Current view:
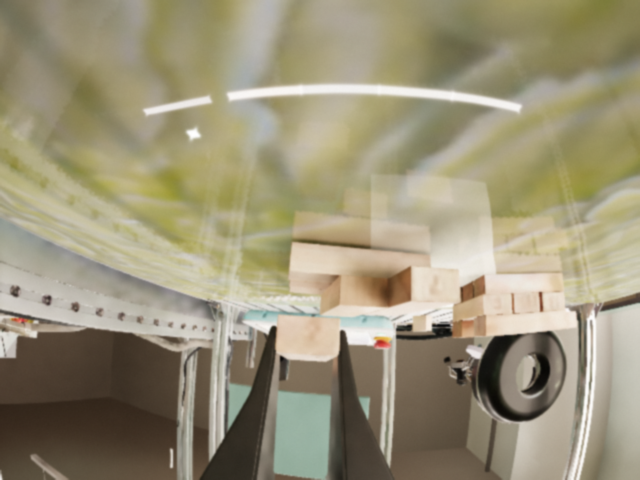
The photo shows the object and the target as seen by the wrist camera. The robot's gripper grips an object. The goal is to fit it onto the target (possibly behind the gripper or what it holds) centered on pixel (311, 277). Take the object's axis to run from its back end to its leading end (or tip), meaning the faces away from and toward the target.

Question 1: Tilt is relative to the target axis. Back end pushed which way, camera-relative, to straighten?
Away from the camera.
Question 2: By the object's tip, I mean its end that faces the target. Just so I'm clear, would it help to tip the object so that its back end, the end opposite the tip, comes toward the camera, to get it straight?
No
